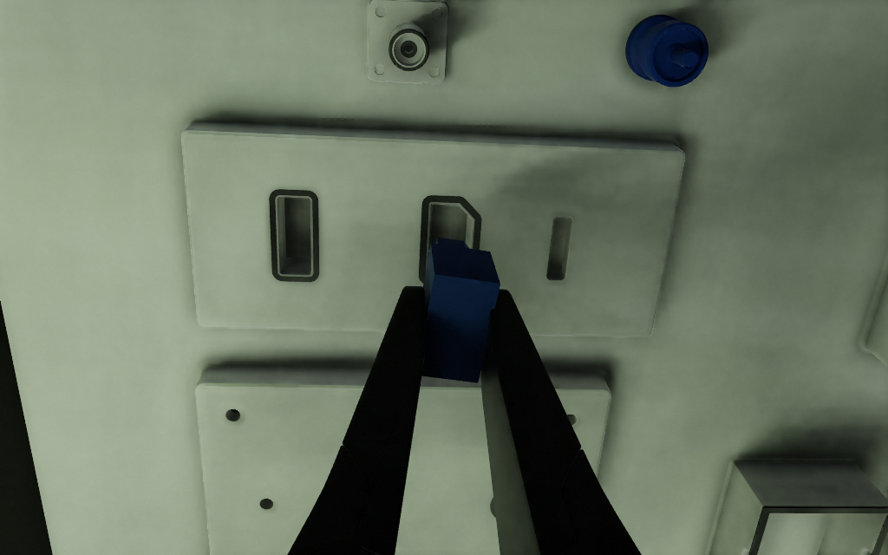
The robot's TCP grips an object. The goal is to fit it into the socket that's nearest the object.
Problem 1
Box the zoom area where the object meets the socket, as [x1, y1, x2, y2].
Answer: [340, 170, 580, 410]
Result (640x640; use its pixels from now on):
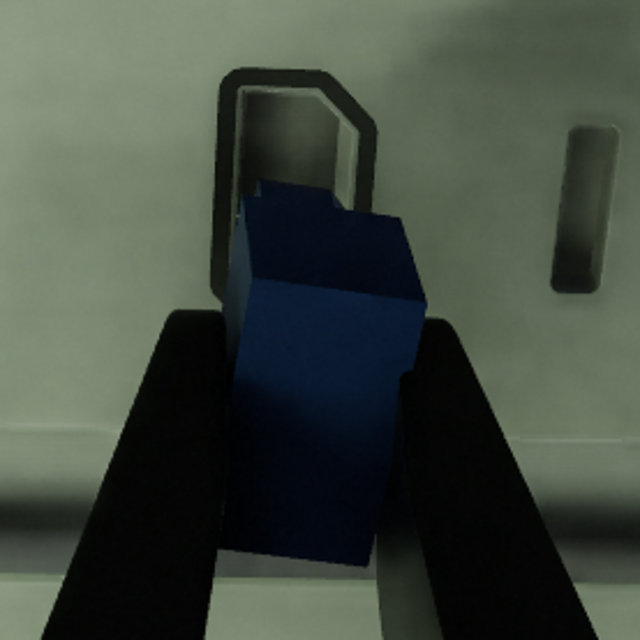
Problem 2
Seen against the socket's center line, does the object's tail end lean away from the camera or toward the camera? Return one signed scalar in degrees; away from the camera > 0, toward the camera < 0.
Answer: -0.5
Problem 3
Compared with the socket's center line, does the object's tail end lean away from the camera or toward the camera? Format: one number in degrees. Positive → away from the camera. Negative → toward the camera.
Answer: -0.5
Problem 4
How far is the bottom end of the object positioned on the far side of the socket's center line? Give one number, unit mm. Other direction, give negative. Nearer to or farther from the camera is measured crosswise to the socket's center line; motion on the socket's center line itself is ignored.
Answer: +0.2
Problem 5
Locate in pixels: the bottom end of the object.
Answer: (288, 280)
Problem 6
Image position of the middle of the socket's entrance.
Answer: (293, 191)
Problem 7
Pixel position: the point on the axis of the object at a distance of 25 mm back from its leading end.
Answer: (310, 420)
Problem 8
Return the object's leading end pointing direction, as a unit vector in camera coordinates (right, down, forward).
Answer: [-0.06, -0.40, 0.92]
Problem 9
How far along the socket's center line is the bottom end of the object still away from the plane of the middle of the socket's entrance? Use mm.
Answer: 19.0 mm
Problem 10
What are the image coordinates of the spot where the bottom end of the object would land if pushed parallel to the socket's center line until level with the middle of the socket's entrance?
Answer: (274, 196)
